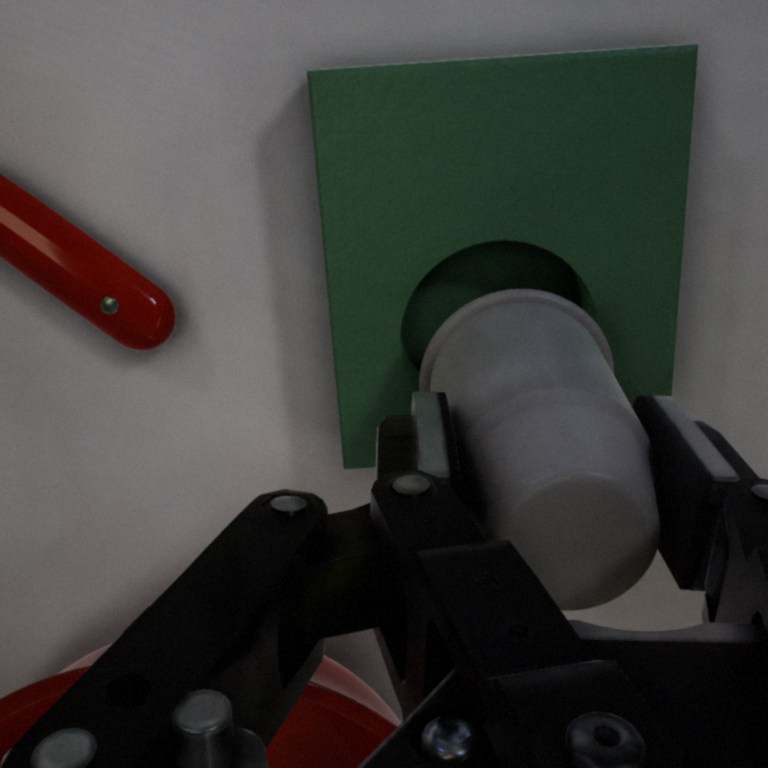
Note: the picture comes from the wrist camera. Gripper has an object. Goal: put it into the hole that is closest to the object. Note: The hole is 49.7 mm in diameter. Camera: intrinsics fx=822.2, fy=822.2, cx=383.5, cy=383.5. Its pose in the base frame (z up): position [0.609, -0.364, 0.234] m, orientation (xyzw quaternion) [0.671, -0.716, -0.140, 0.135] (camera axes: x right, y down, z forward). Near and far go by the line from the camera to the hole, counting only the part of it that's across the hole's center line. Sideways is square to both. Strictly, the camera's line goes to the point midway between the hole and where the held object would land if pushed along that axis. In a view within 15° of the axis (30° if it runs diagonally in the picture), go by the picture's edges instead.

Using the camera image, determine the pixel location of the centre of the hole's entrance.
x=498, y=338
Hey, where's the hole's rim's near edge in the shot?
x=462, y=249
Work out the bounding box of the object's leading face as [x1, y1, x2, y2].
[419, 287, 610, 462]
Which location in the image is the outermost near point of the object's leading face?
x=480, y=295
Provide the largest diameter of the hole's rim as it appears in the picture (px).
199 px
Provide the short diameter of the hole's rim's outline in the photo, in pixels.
183 px
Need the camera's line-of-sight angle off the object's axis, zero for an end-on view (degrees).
24 deg
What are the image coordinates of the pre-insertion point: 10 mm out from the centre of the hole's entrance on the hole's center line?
x=504, y=351
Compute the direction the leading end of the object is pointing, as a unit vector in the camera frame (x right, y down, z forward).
[0.01, -0.39, 0.92]
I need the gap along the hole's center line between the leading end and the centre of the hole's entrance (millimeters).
11 mm
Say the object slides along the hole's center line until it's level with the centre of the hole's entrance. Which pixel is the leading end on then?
x=508, y=363
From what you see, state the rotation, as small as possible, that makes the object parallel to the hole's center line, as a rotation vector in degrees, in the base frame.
[1, 1, 0]
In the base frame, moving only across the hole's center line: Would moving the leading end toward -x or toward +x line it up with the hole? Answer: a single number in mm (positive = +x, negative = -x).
+7
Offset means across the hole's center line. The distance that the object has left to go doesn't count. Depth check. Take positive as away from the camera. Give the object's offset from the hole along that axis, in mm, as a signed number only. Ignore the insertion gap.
+7
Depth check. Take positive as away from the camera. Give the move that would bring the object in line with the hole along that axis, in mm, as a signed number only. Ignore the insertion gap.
-7
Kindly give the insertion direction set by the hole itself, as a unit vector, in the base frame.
[0.00, 0.00, -1.00]
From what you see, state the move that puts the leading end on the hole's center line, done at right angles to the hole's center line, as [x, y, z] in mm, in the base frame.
[7.0, 2.4, 0.0]
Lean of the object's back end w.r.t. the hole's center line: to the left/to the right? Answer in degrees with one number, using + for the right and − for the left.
-1
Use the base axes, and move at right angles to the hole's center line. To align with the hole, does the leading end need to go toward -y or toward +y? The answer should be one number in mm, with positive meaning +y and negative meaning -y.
+2
